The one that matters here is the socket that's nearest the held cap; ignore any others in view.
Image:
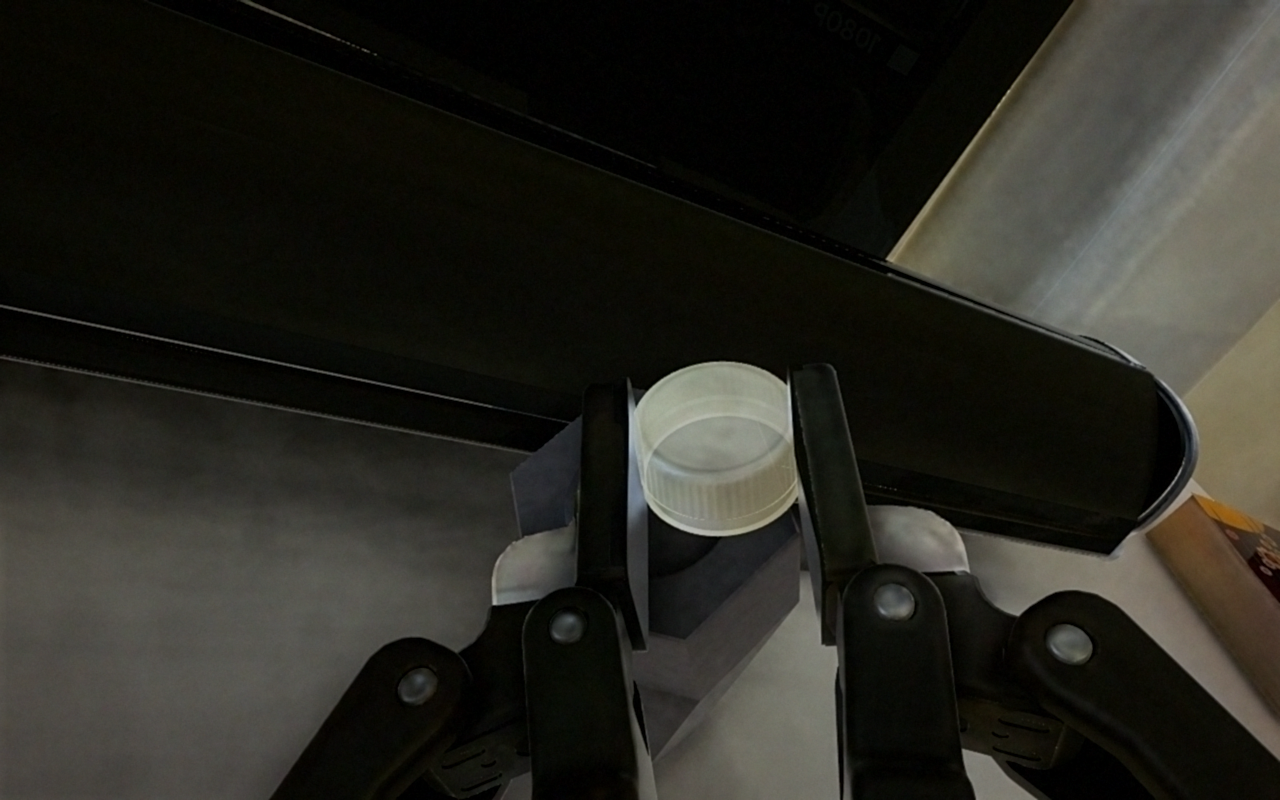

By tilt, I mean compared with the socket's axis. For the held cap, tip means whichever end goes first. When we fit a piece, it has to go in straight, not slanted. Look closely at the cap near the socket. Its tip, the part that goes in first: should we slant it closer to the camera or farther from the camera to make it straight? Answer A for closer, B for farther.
B
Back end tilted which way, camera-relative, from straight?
Away from the camera.
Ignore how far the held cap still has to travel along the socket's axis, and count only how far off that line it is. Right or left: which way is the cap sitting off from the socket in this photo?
right
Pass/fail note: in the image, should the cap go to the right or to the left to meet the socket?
To the left
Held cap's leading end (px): (721, 471)
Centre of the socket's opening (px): (647, 500)
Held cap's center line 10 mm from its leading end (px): (716, 428)
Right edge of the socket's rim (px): (731, 485)
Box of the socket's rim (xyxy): [564, 430, 732, 578]
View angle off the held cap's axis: 42°
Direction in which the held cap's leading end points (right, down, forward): [0.14, 0.71, 0.69]
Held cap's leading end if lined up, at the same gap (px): (643, 482)
